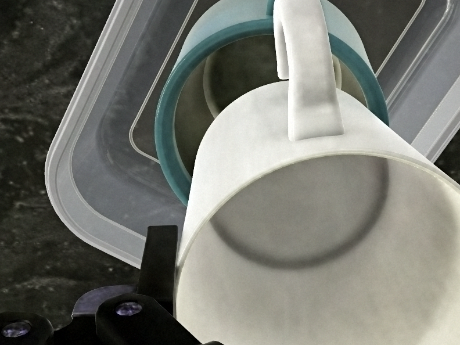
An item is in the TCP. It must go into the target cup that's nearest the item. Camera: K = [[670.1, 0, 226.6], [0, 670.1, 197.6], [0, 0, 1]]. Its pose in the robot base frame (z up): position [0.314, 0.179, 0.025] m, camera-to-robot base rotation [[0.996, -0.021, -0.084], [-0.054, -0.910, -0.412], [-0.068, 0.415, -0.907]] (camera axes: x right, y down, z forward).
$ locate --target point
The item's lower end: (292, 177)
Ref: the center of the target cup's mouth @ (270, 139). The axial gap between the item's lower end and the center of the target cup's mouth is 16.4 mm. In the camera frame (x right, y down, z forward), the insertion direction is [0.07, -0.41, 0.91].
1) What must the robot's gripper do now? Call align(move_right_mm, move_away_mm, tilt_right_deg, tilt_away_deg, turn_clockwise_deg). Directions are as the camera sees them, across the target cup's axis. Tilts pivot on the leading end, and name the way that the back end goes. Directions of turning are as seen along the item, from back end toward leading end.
align(-7.3, -7.8, -6, 3, 0)
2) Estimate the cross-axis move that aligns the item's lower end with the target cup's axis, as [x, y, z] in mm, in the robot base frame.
[-7.2, 7.8, 0.0]
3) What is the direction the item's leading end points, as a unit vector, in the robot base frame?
[-0.10, -0.04, -0.99]
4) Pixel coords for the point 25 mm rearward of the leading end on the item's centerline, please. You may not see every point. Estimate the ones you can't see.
(302, 206)
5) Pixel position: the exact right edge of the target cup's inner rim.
(379, 136)
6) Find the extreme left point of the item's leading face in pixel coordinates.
(193, 183)
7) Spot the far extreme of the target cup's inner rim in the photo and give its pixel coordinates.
(272, 234)
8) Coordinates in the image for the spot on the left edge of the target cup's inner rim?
(163, 141)
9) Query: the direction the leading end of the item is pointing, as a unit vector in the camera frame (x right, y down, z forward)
[-0.03, -0.37, 0.93]
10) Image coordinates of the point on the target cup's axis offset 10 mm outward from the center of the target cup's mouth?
(270, 149)
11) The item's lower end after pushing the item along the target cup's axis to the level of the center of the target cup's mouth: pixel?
(291, 159)
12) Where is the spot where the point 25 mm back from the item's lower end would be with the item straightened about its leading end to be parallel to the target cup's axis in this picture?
(294, 210)
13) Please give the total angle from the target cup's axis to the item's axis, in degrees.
6
